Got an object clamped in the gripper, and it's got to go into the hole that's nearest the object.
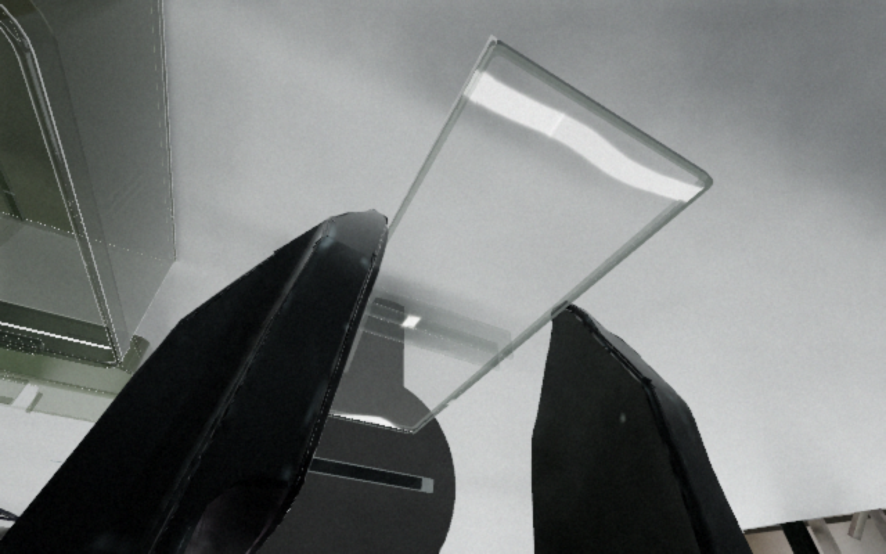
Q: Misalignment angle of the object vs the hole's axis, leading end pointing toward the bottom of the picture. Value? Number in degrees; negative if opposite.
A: 3

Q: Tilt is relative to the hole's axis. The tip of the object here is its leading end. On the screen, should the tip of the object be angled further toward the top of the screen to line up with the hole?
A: Yes
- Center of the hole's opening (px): [360, 473]
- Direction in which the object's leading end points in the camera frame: [-0.47, 0.61, 0.64]
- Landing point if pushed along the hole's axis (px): [348, 427]
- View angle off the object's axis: 27 deg
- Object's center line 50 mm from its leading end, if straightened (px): [418, 345]
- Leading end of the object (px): [355, 419]

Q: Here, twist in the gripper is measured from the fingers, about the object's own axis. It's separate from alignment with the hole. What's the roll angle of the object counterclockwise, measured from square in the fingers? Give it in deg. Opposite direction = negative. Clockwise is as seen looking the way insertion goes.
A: 8

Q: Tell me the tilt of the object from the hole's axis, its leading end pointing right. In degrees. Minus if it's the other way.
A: -2

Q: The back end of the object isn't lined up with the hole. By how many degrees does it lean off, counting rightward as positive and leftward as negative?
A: +2°
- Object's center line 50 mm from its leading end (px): [425, 338]
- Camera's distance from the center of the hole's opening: 13.8 cm

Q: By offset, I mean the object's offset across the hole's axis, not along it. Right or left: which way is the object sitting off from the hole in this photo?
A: left

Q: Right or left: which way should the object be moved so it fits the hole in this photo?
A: right

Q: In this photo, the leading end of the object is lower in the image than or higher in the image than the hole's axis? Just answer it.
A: Higher

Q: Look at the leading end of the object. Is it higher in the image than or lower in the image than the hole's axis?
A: Higher
